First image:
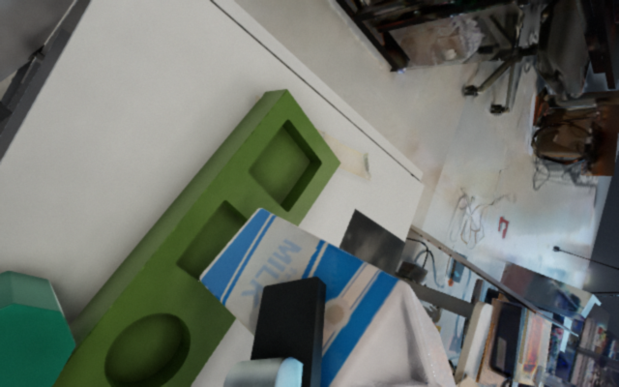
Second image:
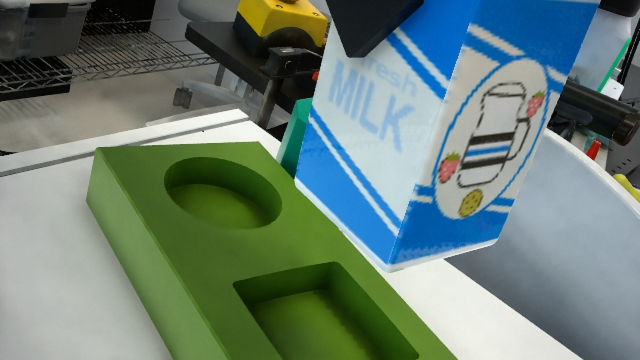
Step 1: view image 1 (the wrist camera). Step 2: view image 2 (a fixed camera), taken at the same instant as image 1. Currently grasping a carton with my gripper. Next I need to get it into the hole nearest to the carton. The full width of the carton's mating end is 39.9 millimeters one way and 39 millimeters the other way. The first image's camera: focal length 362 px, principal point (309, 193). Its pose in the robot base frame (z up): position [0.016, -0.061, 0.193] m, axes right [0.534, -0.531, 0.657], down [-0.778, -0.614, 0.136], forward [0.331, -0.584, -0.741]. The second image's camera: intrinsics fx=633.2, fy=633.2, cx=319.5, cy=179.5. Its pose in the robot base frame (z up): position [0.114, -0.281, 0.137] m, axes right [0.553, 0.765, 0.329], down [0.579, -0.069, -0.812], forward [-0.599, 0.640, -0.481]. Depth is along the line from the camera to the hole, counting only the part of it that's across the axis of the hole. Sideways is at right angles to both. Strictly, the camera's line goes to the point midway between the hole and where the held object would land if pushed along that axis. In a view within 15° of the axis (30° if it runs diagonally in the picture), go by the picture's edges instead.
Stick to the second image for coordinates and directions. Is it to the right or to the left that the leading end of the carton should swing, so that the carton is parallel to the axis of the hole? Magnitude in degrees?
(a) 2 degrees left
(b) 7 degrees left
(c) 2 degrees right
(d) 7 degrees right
b
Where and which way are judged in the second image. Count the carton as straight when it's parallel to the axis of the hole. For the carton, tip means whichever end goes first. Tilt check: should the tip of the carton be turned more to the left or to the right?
left
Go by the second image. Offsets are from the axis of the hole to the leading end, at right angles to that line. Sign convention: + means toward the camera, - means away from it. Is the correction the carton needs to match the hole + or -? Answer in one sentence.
The correction is +.
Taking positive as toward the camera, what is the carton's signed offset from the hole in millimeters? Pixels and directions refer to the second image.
-6 mm
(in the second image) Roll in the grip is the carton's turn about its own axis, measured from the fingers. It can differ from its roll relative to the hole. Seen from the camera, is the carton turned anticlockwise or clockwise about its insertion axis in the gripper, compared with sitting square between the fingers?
Clockwise
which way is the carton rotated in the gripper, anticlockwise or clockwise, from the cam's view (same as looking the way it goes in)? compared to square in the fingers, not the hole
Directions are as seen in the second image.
clockwise
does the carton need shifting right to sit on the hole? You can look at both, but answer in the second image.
no
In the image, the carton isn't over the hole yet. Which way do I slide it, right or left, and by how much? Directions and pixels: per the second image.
Left, 4 mm
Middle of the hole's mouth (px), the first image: (226, 250)
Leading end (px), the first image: (253, 262)
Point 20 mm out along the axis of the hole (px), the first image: (245, 260)
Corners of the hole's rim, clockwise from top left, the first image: (224, 198), (270, 239), (227, 300), (173, 264)
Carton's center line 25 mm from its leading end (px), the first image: (286, 286)
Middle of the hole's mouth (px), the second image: (325, 319)
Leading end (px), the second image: (392, 216)
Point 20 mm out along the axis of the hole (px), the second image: (351, 265)
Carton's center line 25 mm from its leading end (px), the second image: (421, 128)
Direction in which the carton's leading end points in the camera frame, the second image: [-0.22, 0.86, 0.47]
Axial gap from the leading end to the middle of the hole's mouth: 35 mm
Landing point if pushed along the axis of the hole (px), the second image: (344, 314)
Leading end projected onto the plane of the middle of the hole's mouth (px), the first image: (217, 244)
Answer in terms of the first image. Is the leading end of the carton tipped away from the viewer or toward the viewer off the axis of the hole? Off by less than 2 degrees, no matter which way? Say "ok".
Toward
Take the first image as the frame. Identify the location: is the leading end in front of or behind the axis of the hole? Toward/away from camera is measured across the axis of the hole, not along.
In front
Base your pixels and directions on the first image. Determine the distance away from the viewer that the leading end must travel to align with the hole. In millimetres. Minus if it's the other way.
+7
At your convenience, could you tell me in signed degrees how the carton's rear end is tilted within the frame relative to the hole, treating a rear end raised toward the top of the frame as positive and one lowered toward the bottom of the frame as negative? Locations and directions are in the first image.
-6°
